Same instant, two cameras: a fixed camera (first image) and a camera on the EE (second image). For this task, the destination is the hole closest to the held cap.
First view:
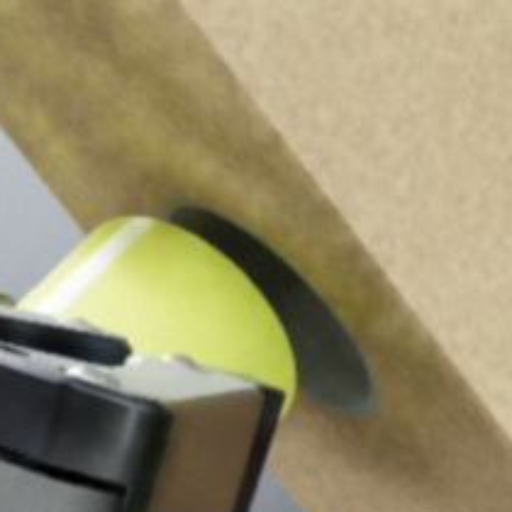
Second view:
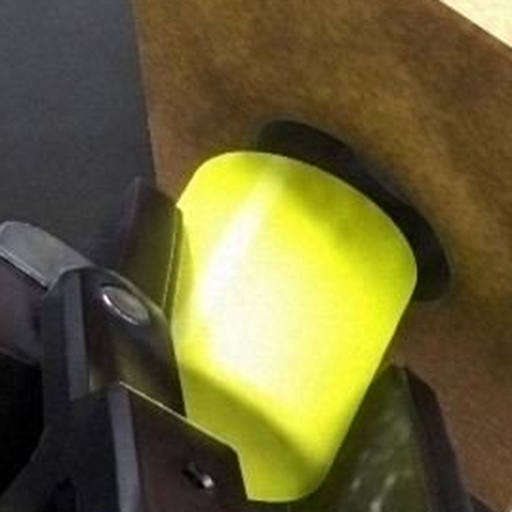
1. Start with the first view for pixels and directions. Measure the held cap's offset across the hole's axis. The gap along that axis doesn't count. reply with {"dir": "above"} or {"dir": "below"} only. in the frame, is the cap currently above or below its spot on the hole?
{"dir": "above"}
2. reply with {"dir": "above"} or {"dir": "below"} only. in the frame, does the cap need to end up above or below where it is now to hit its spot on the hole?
{"dir": "below"}
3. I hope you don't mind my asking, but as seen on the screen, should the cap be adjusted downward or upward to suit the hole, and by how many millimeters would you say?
Downward, 5.3 mm
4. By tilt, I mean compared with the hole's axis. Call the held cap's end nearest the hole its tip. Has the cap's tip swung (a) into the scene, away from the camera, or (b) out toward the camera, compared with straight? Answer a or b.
a
